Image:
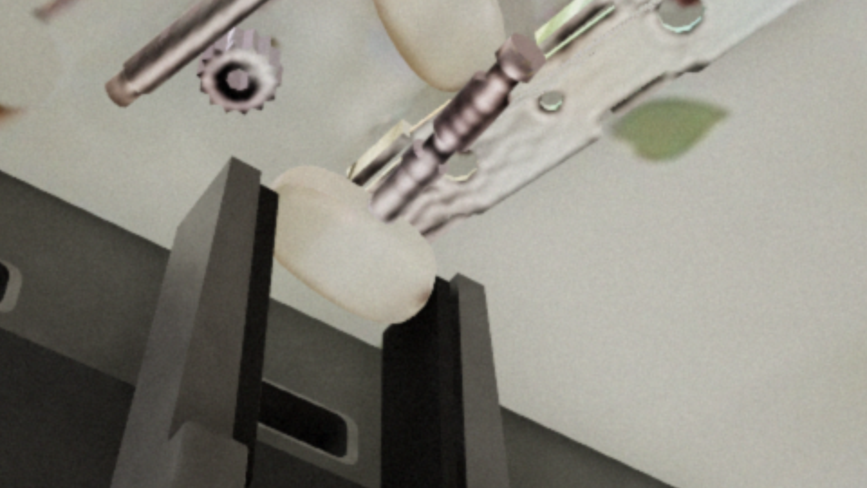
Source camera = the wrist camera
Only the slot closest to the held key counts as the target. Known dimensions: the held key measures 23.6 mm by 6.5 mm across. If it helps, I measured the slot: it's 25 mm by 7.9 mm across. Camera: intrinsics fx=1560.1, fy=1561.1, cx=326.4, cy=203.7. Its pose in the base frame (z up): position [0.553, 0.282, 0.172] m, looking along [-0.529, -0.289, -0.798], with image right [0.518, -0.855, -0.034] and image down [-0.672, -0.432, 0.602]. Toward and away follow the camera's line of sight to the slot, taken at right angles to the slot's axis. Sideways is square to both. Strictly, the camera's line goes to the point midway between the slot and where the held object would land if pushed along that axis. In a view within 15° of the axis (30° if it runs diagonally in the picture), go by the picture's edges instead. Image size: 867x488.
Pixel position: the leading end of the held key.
[316, 280]
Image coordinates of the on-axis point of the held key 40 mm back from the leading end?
[516, 58]
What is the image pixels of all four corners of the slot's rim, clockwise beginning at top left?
[187, 346], [347, 418], [347, 461], [181, 388]
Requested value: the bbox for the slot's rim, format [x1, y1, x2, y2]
[181, 346, 347, 461]
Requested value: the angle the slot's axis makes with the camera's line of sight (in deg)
51.0 degrees
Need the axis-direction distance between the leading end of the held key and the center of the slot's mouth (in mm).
22 mm
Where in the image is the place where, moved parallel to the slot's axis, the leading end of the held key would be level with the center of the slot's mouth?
[229, 389]
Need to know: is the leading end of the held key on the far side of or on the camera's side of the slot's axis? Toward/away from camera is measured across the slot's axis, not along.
Camera's side
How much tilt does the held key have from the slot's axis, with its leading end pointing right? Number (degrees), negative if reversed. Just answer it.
-2.9
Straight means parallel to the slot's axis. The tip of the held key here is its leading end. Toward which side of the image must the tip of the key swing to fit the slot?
Right
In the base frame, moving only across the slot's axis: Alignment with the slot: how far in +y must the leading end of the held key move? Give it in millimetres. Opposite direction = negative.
-6
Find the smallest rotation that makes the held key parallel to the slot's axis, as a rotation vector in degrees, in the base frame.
[0, 1, 3]
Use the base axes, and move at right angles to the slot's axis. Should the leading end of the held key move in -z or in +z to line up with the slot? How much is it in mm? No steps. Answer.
-z, 1 mm
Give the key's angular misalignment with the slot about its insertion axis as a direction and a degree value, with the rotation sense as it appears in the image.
clockwise 11.6 deg
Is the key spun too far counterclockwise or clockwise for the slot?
Clockwise
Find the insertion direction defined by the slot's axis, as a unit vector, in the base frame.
[-1.00, 0.00, 0.00]
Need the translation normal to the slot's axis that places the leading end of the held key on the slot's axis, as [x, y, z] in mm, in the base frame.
[0.0, -5.8, -0.6]
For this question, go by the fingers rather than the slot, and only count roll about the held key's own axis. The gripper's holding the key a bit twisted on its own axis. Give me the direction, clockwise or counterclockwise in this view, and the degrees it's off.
Clockwise, 12.2°
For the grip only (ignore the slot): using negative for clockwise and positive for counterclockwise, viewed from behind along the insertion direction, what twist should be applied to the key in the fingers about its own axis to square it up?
12.2°
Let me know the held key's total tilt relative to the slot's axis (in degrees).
2.9 degrees
